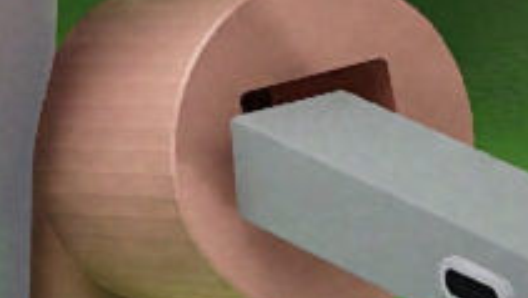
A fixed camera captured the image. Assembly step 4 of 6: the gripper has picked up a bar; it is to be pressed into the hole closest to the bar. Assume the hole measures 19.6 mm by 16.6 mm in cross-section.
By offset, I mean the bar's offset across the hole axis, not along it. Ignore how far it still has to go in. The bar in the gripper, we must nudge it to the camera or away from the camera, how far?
Away from the camera, 6.0 mm.

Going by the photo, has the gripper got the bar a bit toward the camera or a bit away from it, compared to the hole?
A bit toward the camera, 6.0 mm.

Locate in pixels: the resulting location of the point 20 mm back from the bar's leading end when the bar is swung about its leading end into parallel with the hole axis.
(380, 155)

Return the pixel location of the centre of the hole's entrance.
(326, 146)

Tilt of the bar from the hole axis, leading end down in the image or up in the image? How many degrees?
13° up

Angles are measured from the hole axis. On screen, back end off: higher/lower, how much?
Lower, 13°

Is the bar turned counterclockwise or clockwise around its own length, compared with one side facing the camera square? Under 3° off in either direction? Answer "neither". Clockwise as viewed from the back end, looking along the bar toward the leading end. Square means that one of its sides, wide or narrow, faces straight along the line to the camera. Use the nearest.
Counterclockwise

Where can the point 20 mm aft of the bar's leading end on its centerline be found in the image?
(382, 196)

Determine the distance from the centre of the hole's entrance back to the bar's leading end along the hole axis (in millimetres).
2.2

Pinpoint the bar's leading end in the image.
(289, 152)

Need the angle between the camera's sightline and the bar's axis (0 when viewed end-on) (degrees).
34

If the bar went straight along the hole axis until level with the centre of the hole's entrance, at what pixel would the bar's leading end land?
(279, 152)

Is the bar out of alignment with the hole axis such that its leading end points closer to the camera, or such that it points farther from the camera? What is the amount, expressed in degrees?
2° closer

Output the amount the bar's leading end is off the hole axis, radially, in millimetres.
6.1
